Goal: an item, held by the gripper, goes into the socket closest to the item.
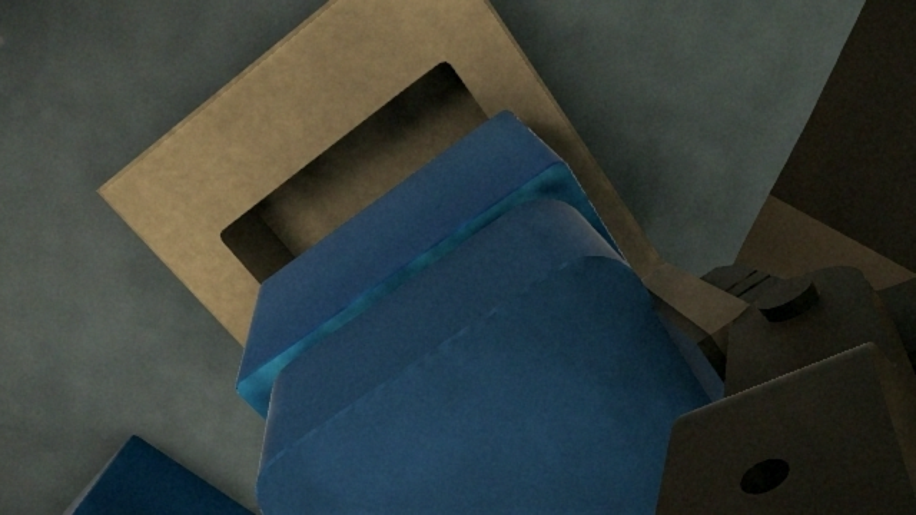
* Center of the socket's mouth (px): [416, 262]
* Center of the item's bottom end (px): [465, 307]
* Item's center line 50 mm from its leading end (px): [517, 456]
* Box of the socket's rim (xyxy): [214, 57, 610, 431]
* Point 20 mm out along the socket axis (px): [412, 296]
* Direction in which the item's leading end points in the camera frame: [-0.15, -0.40, 0.90]
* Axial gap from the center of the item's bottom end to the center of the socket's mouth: 7.6 mm
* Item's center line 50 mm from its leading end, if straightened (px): [473, 438]
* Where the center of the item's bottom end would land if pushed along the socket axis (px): [464, 294]
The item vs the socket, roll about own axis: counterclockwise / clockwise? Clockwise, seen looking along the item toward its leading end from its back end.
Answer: Clockwise
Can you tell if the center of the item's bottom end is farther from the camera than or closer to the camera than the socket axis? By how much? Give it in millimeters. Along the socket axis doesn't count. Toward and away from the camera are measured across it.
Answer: Farther, 7.5 mm
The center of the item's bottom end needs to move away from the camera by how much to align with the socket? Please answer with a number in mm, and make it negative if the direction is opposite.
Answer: -7.5
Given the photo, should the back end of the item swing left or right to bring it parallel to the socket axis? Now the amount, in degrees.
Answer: Left, 8°
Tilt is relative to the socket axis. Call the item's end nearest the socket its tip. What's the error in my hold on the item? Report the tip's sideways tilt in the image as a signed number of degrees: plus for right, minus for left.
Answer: -8°
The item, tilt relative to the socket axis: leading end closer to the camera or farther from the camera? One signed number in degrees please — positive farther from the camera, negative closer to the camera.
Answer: -4
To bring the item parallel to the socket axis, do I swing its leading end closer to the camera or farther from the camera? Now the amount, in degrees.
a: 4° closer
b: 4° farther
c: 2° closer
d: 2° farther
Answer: b
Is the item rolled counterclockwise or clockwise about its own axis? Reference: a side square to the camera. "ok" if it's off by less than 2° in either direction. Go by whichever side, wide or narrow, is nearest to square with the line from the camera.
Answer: Counterclockwise
